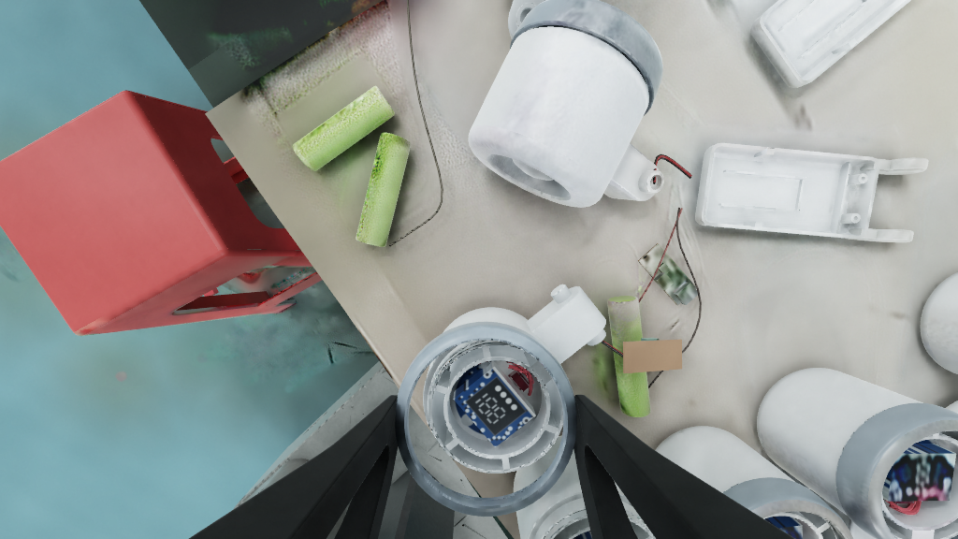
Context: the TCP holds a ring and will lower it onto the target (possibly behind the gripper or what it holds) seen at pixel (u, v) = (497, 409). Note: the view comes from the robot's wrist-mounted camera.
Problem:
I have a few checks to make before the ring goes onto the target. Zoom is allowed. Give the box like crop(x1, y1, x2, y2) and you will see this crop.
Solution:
crop(300, 259, 580, 539)
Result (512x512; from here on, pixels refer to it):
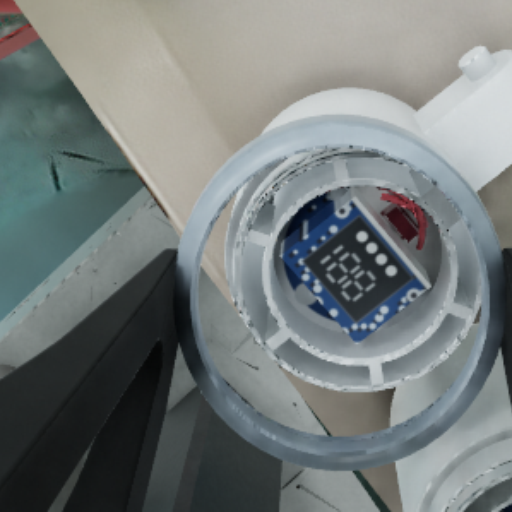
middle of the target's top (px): [360, 275]
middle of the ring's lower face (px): [338, 274]
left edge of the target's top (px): [233, 290]
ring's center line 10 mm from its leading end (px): [339, 293]
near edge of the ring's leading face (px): [321, 114]
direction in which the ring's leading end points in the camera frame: [0.01, 0.11, 0.99]
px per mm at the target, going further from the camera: 4.7
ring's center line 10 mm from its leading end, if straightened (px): [341, 304]
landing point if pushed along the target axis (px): [337, 252]
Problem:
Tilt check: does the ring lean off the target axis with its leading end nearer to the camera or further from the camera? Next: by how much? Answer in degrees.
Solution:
further, 12°
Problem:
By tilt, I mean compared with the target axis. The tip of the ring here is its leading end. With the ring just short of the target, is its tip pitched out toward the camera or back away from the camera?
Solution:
Back away from the camera
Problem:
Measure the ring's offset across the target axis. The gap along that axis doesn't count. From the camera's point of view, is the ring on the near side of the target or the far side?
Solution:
The near side.
